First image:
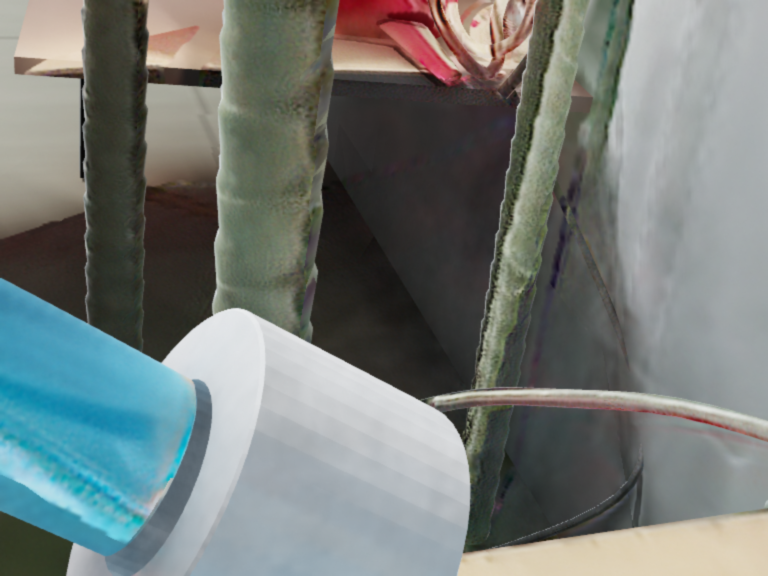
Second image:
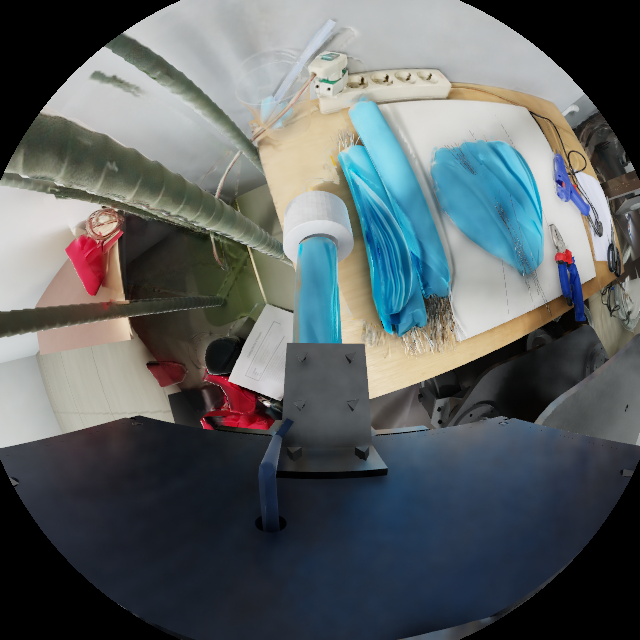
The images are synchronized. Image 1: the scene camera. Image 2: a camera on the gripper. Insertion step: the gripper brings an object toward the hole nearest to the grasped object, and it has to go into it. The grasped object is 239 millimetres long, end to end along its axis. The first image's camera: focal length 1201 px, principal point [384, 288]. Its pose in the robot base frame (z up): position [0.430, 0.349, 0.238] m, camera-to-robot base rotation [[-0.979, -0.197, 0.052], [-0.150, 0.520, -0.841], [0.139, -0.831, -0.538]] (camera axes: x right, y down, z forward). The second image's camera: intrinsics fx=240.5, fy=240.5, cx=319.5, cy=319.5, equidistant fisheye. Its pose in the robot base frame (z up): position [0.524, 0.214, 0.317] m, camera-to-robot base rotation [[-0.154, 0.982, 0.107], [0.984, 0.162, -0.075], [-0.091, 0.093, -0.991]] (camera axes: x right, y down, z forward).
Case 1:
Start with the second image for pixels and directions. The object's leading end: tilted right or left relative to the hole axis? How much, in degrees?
right, 3°

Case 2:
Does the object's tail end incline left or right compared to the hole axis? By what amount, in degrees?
left, 3°

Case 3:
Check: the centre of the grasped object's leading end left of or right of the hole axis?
left

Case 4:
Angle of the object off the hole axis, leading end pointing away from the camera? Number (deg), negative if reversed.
-1

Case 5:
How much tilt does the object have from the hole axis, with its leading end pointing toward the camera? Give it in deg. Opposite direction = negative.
+1
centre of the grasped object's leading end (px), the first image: [151, 466]
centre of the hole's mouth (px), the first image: [156, 475]
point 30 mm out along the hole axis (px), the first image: [9, 411]
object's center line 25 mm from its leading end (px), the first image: [31, 409]
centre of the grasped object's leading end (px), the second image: [317, 247]
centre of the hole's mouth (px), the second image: [318, 246]
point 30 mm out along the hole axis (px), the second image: [320, 270]
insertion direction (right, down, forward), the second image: [-0.07, -0.91, 0.41]
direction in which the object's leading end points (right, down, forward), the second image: [-0.01, -0.92, 0.39]
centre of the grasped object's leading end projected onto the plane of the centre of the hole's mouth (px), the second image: [317, 246]
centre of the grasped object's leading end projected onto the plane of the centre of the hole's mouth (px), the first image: [157, 468]
